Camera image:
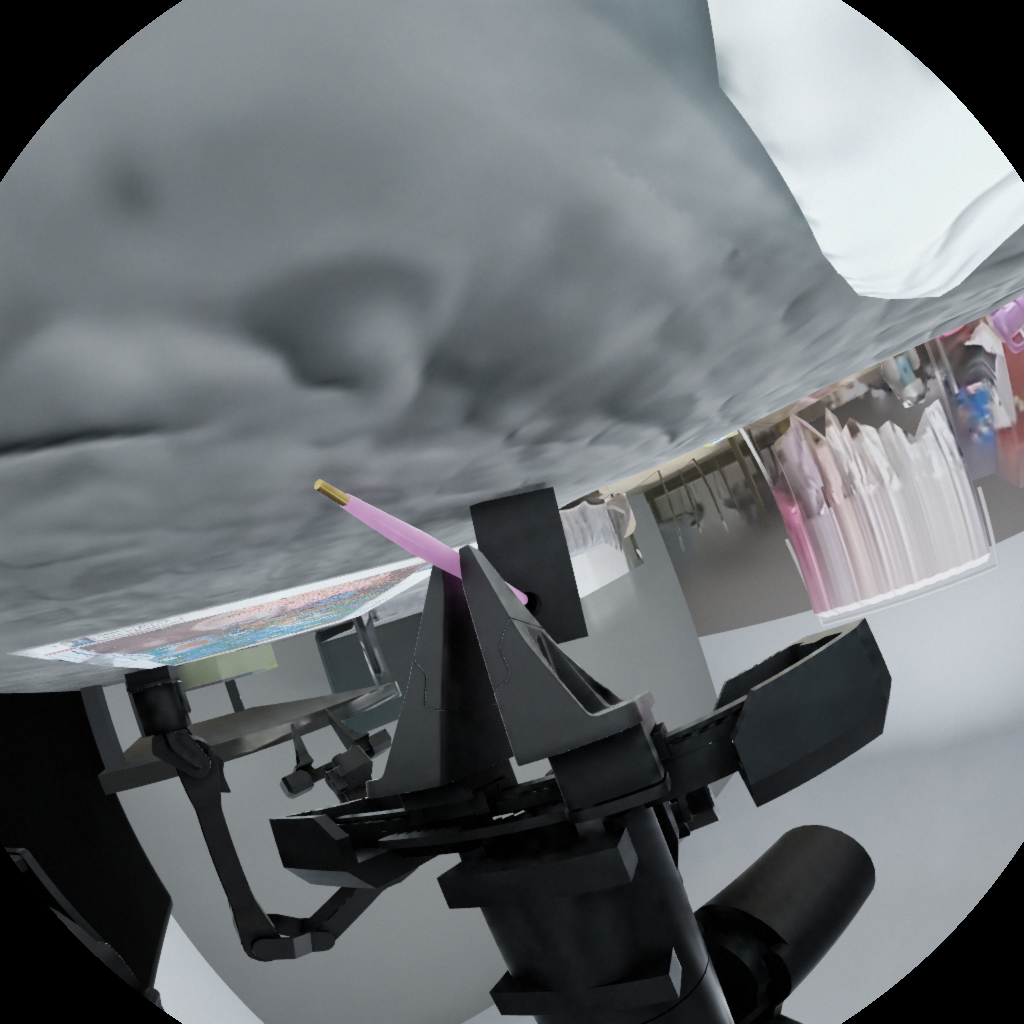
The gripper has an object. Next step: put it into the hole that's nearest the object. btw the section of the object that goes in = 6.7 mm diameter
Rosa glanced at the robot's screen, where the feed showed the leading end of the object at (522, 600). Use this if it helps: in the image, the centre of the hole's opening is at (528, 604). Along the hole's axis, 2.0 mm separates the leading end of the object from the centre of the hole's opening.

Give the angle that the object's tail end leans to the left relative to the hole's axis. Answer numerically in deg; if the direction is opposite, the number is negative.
24

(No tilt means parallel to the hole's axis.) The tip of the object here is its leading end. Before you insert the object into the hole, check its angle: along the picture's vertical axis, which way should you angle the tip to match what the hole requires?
Up

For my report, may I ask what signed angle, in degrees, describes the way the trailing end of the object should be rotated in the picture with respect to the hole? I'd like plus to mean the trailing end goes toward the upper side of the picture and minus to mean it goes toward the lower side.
-12°

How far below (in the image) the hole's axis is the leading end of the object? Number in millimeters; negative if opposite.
-2

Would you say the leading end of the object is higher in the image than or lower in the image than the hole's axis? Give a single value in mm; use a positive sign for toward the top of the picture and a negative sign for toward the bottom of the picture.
2
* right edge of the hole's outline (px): (542, 604)
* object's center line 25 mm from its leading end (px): (499, 587)
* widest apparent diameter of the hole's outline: 26 px
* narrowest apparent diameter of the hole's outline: 26 px
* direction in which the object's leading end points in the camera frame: [0.40, 0.38, 0.84]
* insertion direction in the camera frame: [-0.02, 0.19, 0.98]
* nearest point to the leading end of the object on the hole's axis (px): (529, 605)
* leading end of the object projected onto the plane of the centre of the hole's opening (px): (522, 599)
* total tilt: 28°
